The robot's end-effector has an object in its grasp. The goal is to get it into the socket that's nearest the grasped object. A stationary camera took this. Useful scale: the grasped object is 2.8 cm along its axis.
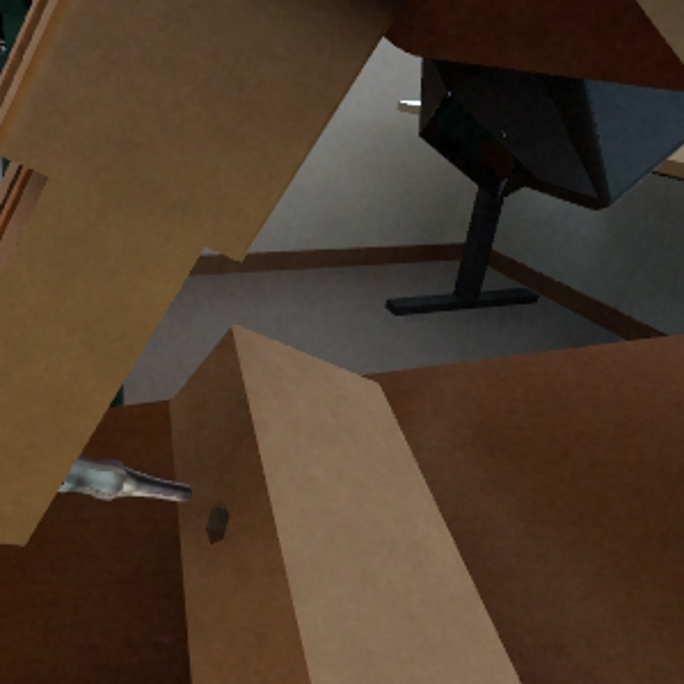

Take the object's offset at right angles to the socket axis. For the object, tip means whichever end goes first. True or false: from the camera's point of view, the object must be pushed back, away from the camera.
True
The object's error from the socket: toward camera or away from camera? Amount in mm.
Toward camera, 1.5 mm.
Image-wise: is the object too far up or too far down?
Too far up
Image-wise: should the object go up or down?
Down
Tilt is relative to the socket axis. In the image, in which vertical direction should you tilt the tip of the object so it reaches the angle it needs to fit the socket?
Down
